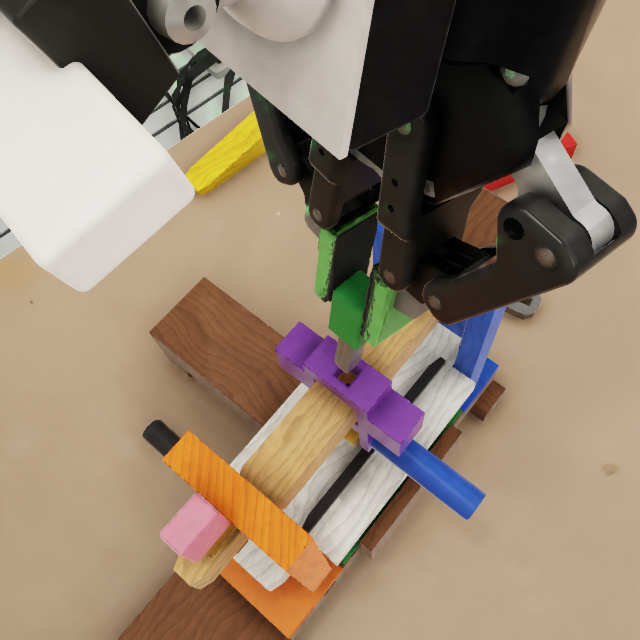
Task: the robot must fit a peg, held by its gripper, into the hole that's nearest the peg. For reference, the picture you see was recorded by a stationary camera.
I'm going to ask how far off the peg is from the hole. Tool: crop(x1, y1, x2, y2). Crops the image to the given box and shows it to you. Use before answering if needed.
crop(290, 320, 390, 420)
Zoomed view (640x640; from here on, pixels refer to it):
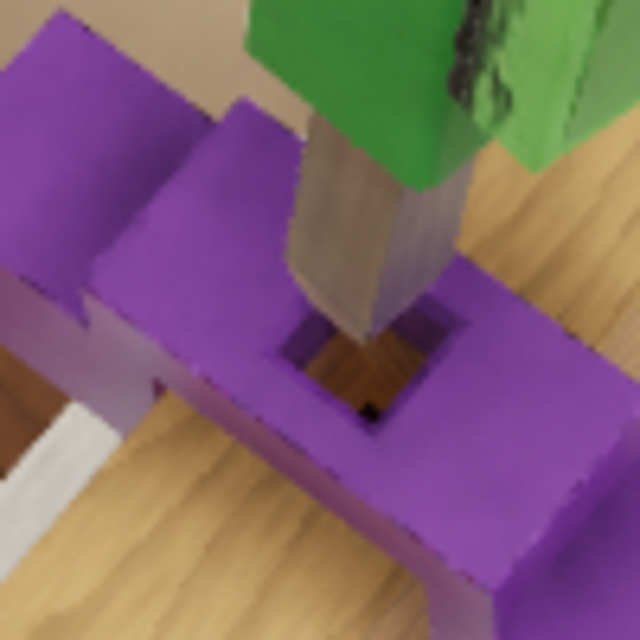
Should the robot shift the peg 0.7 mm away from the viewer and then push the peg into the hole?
No. Tilt the peg's rear end 10 deg to the left and 10 deg toward the viewer, pivoting on its lower end. Roll it 4 deg anticlockwise, as seen from its rear end. Then make that move, and guide it straight in.
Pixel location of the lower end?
[359, 301]
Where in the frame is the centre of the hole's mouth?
[362, 337]
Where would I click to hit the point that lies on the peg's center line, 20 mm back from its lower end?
[394, 131]
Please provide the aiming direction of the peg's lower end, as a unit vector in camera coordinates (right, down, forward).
[-0.08, 0.59, 0.81]
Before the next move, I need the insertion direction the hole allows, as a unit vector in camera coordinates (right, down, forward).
[0.07, 0.43, 0.90]
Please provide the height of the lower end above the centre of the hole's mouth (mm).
8.3 mm
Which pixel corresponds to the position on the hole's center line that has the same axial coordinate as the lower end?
[357, 292]
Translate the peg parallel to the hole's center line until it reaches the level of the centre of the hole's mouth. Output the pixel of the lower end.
[363, 346]
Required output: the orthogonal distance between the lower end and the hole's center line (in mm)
0.7 mm
